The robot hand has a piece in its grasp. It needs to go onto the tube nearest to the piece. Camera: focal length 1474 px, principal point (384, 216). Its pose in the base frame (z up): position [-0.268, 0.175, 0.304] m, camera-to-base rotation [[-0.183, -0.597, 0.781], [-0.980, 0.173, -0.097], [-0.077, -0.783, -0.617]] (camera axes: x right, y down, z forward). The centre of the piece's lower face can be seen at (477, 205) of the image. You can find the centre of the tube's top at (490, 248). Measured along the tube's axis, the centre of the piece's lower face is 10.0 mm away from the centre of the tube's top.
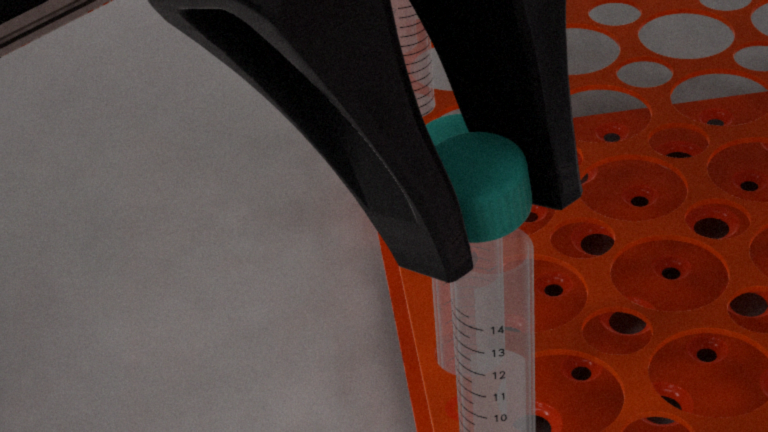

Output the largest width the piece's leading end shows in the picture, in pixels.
110
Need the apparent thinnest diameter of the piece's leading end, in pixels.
75
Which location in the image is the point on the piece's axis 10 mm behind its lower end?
(473, 166)
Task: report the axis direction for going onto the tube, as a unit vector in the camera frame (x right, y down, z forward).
[0.08, 0.78, 0.62]
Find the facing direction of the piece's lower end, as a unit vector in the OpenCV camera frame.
[0.12, 0.72, 0.68]
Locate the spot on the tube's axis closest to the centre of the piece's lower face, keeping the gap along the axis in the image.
(488, 208)
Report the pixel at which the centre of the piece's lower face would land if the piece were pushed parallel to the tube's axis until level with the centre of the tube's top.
(479, 244)
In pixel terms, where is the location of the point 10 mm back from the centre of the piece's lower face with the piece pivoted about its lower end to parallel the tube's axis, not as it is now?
(475, 163)
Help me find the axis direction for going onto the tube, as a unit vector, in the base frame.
[0.00, 0.00, -1.00]
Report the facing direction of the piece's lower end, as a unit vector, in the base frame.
[0.08, -0.06, -0.99]
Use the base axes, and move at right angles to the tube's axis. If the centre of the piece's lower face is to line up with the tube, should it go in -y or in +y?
-y
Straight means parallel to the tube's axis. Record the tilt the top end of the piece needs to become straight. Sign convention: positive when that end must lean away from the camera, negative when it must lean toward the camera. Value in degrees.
5°
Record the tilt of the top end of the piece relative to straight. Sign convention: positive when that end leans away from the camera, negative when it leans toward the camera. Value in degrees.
-5°
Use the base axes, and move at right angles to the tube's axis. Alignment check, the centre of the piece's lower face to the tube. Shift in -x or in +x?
-x
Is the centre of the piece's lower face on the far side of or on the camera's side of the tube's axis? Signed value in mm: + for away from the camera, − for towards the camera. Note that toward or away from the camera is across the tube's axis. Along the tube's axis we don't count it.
1.4
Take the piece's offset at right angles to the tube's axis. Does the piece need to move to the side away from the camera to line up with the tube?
No
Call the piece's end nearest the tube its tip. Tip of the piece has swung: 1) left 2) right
2
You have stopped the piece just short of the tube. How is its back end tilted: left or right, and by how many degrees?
Left, 2°
